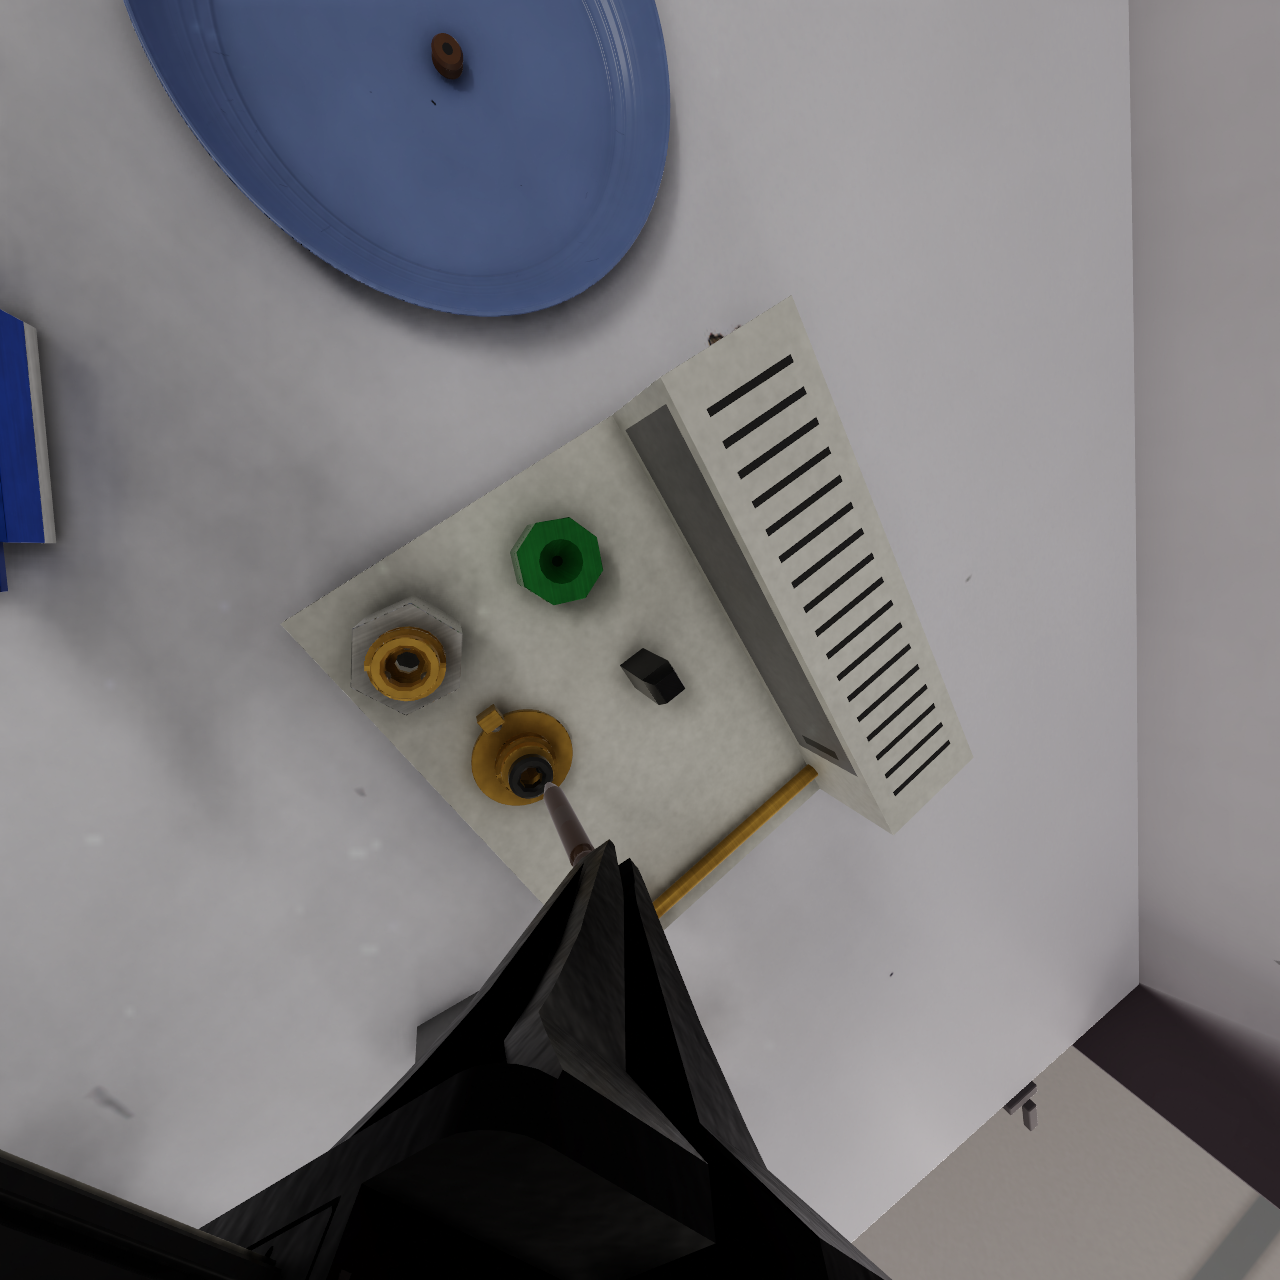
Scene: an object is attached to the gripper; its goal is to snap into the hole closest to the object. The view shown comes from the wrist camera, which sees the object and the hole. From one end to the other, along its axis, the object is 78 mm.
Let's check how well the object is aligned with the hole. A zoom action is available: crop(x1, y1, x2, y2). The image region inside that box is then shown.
crop(490, 730, 590, 830)
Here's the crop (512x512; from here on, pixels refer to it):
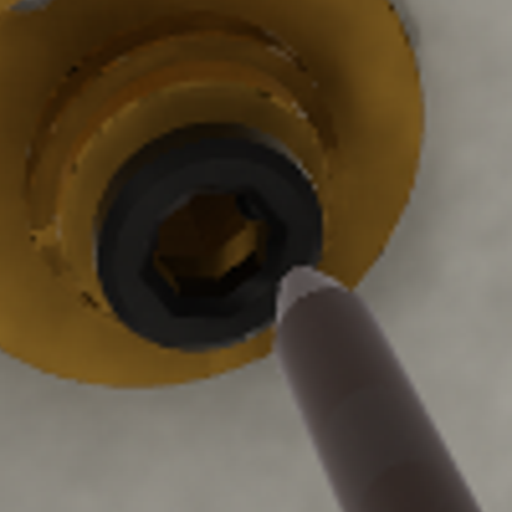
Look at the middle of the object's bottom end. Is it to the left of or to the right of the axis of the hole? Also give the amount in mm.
Right, 5 mm
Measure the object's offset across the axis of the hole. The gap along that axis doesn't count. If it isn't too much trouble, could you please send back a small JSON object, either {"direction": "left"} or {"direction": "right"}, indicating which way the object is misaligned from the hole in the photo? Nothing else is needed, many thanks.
{"direction": "right"}
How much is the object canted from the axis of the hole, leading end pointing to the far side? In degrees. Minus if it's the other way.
5.5
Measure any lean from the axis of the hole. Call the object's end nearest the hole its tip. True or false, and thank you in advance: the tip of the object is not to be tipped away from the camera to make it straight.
True
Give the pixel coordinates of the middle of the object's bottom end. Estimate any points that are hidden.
[301, 287]
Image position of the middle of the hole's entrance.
[214, 251]
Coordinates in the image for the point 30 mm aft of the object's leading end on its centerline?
[378, 445]
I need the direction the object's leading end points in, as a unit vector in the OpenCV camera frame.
[-0.34, -0.08, 0.94]
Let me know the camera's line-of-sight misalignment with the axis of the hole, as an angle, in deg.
26.4°
